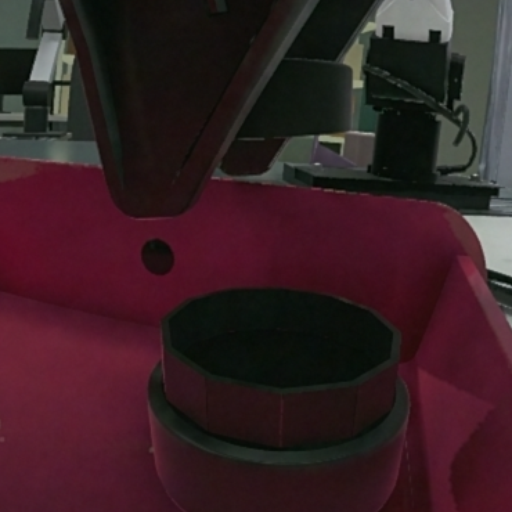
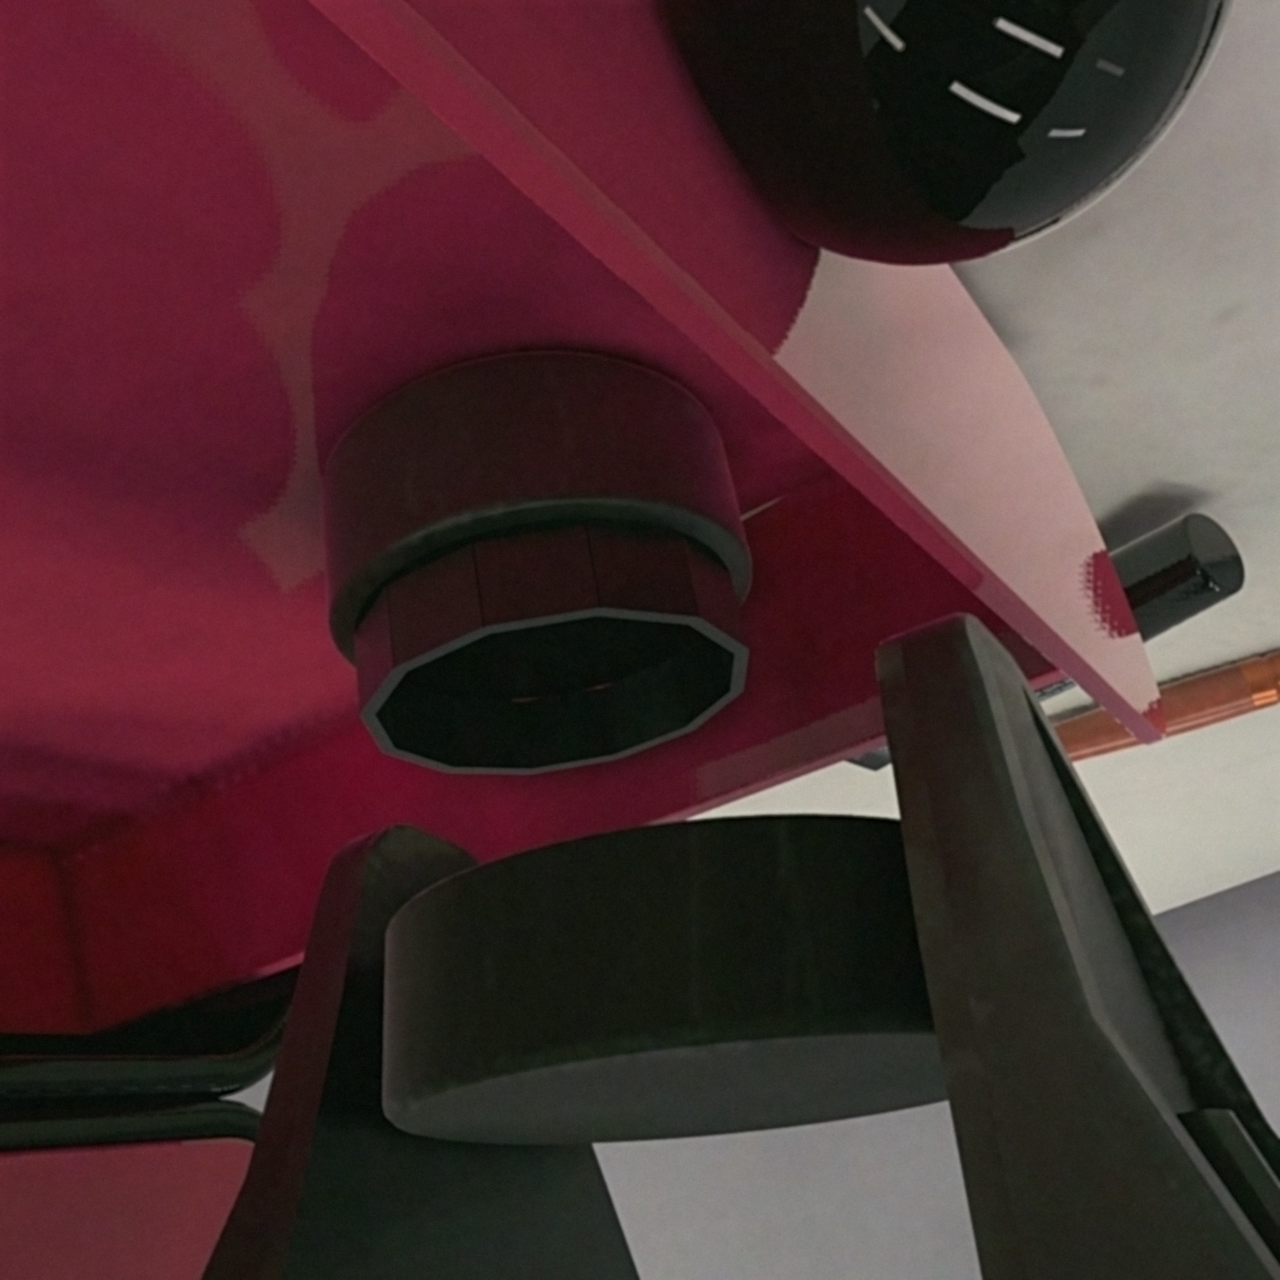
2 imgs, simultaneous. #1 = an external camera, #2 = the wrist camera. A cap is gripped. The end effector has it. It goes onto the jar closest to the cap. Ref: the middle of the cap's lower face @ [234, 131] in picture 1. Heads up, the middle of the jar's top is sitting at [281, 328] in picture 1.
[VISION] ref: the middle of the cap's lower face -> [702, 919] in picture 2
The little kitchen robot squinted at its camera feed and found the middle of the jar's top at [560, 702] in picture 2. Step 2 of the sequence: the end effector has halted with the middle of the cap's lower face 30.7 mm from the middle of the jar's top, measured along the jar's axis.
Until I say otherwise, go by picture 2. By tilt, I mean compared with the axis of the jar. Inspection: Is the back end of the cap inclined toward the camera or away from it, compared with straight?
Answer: The back end is inclined 3° toward the camera.
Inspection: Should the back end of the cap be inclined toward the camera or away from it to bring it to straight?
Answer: The back end should be inclined 3° away from the camera.
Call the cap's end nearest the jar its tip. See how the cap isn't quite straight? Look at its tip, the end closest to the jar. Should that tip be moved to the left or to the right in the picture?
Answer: Left
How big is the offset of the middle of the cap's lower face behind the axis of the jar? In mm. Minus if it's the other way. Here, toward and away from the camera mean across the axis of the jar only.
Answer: -25
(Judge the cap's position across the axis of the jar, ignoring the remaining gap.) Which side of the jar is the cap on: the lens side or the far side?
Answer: the lens side
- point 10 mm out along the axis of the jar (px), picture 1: [284, 272]
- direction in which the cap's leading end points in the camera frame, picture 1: [-0.02, 0.97, 0.24]
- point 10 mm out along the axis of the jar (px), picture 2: [574, 790]
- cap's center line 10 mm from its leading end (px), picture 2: [716, 1054]
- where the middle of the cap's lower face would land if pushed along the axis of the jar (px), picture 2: [634, 574]
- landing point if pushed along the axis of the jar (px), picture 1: [226, 277]
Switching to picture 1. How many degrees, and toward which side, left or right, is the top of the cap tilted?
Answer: 6 degrees, left
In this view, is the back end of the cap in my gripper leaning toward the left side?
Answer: Yes
